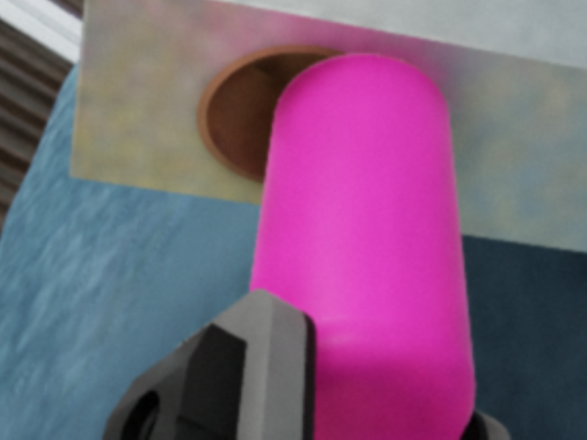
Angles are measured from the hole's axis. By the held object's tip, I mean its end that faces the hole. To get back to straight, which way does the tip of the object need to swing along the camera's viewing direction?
Toward the camera

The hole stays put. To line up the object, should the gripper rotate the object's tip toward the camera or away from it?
Rotate the tip 4° toward the camera.

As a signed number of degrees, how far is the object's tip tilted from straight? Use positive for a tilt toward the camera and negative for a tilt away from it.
-4°

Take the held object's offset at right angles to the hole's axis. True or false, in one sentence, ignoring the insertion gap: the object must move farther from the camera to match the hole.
True, it must move farther from the camera.

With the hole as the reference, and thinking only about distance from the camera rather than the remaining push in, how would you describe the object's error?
Closer to the camera than the target

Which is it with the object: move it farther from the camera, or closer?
Move it farther from the camera, 1.2 mm.

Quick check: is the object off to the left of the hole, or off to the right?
It's off to the right.

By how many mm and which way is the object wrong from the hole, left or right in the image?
11.7 mm right
